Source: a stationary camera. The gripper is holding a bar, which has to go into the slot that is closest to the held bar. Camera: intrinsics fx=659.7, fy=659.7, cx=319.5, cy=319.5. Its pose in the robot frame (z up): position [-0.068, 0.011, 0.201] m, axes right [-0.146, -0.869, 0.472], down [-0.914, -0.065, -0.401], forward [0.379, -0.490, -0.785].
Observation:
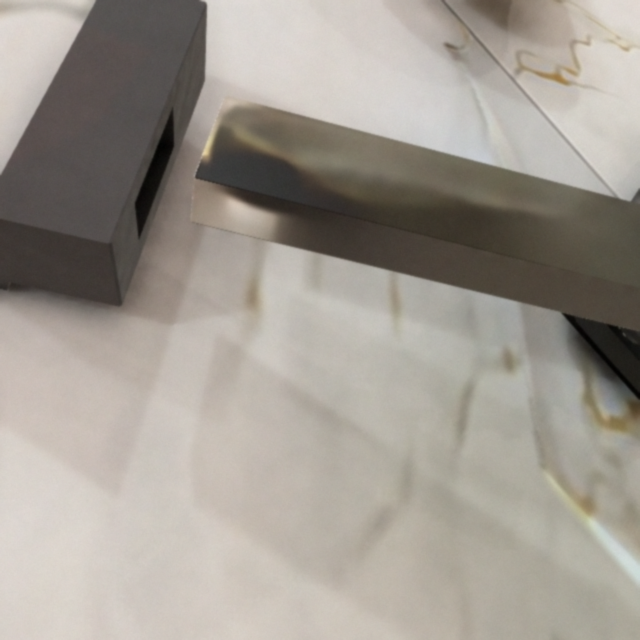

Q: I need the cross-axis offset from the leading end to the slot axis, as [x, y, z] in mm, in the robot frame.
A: [0.0, -4.0, -11.4]
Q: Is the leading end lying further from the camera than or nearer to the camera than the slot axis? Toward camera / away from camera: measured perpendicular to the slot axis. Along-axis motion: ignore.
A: nearer
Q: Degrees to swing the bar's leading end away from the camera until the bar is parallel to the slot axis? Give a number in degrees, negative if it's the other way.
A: 1.2
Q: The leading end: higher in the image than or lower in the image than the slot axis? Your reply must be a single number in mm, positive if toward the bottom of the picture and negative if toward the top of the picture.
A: -7.0
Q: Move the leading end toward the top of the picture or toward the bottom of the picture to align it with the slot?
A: down
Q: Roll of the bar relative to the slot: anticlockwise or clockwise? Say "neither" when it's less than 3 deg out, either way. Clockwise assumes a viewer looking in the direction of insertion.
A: clockwise
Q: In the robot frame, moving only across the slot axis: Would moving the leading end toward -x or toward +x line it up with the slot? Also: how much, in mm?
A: 0.0 mm
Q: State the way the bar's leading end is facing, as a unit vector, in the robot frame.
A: [0.31, 0.90, -0.29]
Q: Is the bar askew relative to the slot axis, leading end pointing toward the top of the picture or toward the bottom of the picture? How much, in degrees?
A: up, 0.5 deg
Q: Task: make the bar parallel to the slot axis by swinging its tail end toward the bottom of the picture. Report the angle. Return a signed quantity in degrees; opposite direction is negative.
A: -0.5
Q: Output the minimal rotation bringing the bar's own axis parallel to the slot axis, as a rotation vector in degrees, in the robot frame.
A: [-1, 0, 0]
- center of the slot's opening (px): (156, 172)
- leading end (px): (207, 156)
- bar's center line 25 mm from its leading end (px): (303, 180)
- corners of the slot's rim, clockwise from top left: (173, 105), (174, 146), (138, 240), (134, 203)
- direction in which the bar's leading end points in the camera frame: [-0.97, -0.23, -0.09]
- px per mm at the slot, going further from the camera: 0.8
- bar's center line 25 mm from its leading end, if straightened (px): (303, 180)
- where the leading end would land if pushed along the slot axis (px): (152, 143)
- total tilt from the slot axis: 1.3 deg
